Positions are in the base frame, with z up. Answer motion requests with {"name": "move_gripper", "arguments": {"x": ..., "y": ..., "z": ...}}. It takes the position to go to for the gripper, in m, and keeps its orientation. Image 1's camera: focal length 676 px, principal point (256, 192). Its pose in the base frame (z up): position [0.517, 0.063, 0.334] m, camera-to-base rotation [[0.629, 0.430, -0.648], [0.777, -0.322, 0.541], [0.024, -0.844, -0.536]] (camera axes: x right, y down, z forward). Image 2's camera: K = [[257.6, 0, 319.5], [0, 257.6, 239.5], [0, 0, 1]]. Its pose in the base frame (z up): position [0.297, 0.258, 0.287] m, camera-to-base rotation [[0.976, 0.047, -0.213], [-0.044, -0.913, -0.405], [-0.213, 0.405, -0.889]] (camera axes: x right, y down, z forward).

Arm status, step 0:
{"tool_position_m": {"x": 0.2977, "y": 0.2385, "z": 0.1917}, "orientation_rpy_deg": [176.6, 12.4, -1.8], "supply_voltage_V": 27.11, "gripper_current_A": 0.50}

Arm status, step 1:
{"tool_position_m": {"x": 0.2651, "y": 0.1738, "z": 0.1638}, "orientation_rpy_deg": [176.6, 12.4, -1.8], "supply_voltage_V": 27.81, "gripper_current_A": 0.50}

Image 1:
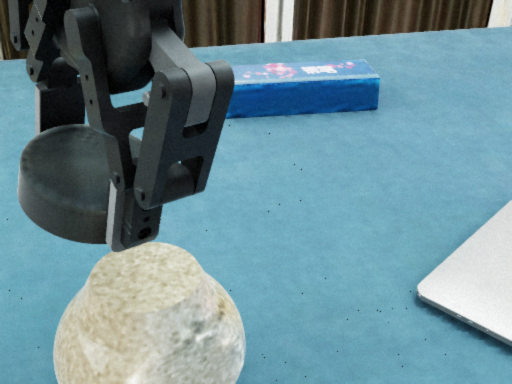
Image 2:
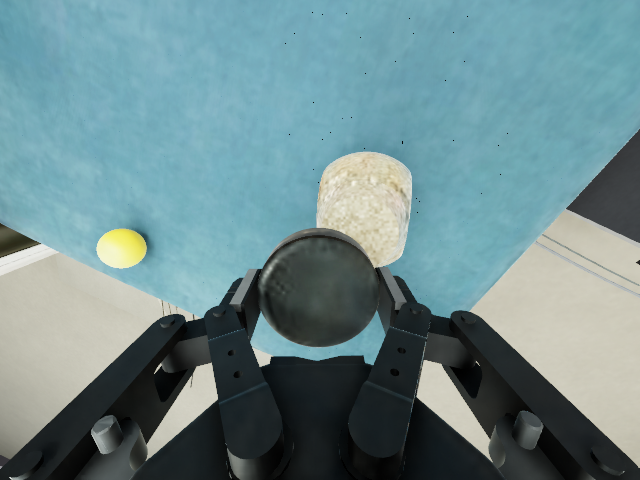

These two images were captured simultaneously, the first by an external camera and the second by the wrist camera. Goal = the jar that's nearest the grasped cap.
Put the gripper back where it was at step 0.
{"name": "move_gripper", "arguments": {"x": 0.2977, "y": 0.2385, "z": 0.1917}}

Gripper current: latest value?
0.50 A
